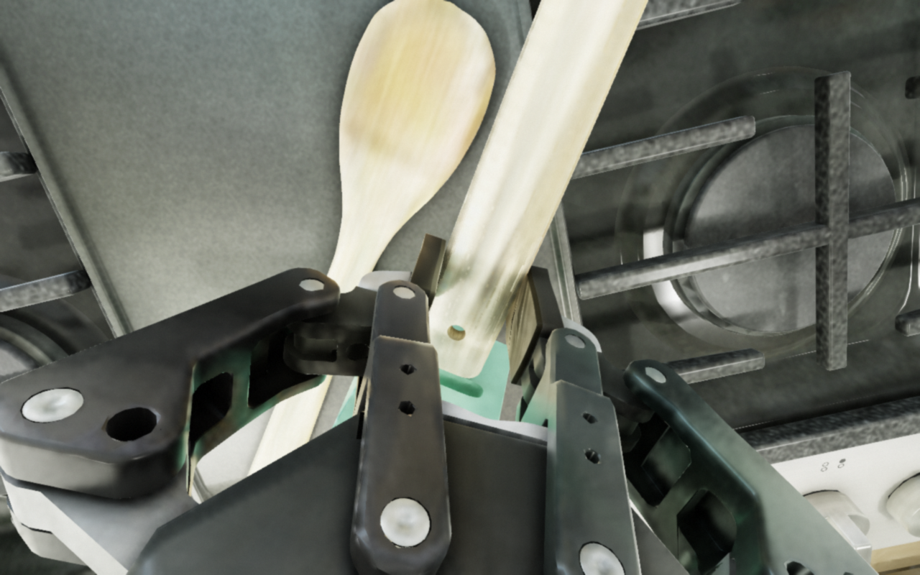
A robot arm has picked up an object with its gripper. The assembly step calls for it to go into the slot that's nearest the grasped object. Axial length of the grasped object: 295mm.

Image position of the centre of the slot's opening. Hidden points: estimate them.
(447, 379)
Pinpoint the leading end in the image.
(443, 364)
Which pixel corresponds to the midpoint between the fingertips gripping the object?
(477, 274)
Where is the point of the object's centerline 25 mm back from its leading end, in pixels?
(463, 313)
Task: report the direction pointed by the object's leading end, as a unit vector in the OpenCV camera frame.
[-0.30, 0.77, 0.56]
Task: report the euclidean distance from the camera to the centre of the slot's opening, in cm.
17.0 cm
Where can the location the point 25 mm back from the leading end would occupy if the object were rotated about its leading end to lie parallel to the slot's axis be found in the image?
(464, 315)
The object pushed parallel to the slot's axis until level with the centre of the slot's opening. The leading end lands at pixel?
(441, 369)
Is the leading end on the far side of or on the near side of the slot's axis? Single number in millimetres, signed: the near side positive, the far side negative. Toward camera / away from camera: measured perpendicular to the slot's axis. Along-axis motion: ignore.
-3.2
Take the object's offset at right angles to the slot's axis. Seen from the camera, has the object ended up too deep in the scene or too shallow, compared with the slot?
Too deep
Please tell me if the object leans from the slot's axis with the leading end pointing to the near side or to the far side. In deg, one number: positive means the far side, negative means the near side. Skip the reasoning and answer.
-1
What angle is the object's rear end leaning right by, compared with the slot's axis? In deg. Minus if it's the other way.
-1
